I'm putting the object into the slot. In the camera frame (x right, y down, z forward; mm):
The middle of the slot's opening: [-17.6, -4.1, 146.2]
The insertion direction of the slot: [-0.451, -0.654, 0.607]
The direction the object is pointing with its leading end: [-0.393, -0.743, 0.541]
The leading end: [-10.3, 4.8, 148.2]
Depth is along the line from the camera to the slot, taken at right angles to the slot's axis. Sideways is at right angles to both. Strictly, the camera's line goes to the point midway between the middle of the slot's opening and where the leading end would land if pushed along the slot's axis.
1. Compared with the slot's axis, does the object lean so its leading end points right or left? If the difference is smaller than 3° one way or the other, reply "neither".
Right
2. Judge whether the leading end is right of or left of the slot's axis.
Right
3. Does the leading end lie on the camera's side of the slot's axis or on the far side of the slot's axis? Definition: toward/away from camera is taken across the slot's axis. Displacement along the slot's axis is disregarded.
Far side
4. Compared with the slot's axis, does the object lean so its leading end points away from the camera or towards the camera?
Towards
